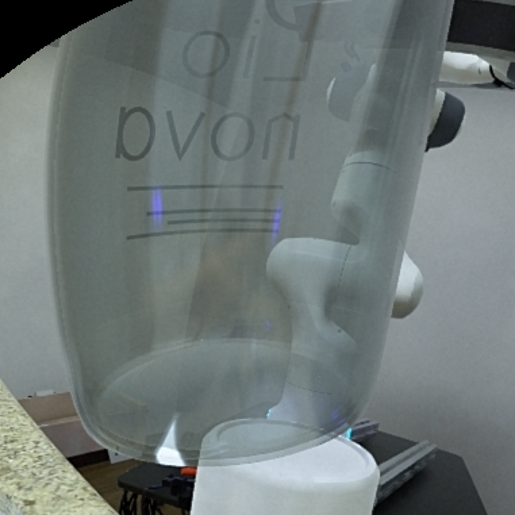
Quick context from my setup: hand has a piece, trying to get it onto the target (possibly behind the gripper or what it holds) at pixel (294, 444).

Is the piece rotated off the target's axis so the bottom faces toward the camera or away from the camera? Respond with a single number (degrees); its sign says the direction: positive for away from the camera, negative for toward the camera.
13

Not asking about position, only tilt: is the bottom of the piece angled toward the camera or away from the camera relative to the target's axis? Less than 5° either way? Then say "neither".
Away

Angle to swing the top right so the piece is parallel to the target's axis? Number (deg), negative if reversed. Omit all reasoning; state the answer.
8

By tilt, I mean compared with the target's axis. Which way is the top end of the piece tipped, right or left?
It's tipped left.

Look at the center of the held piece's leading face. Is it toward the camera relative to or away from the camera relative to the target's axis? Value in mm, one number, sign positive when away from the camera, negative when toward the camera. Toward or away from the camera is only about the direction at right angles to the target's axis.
4.8
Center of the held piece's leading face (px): [224, 387]
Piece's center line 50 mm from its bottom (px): [240, 115]
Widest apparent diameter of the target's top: 178 px
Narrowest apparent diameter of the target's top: 59 px
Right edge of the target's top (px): [377, 458]
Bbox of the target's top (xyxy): [206, 416, 380, 483]
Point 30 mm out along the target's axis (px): [331, 283]
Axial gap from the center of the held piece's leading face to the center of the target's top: 7.4 mm
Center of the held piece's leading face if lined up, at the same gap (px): [302, 406]
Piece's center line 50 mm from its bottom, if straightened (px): [285, 140]
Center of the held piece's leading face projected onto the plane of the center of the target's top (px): [219, 424]
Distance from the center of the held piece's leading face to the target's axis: 15.7 mm
